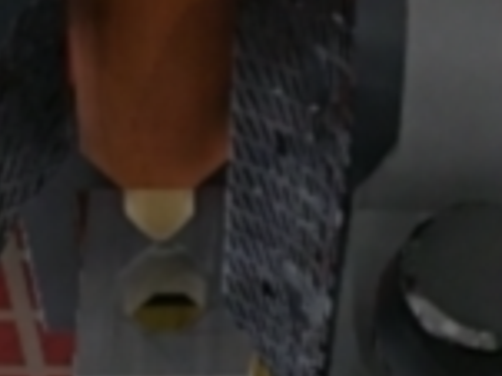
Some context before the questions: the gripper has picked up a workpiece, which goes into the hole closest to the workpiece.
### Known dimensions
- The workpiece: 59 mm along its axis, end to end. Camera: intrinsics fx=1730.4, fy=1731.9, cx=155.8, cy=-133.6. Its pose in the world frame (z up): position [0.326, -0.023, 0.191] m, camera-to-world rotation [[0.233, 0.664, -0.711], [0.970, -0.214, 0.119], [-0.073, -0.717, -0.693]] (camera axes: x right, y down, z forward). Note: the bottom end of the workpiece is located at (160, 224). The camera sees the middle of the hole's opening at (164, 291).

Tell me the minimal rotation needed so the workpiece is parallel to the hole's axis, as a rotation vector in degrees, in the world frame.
[3, -4, 0]
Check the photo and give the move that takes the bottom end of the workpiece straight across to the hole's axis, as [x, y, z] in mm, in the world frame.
[2.7, -0.7, 0.0]
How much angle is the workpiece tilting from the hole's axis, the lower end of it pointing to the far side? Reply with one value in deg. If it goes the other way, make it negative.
3
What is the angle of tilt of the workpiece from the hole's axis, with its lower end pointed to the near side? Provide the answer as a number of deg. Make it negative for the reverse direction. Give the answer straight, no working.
-3
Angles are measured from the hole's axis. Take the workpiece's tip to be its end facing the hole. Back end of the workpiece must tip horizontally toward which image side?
Left
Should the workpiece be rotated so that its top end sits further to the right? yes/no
no
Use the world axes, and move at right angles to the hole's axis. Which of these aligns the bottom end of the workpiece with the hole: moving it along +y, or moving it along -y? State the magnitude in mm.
-y, 0.7 mm
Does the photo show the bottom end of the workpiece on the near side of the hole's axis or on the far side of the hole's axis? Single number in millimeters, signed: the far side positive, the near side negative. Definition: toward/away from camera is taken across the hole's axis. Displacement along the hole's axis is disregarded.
2.8
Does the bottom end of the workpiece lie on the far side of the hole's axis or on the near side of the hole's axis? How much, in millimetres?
far side, 2.8 mm
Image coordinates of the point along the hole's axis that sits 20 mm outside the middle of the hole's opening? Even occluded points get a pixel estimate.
(148, 163)
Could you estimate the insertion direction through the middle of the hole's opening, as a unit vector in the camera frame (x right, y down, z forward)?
[0.07, 0.72, 0.69]
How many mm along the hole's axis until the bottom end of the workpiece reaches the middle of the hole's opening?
6.8 mm
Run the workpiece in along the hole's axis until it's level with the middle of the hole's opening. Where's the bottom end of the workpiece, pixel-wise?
(165, 265)
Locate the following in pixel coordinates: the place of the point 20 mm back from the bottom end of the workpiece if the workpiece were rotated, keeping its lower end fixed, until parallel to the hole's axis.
(143, 87)
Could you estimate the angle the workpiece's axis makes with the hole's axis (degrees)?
5°
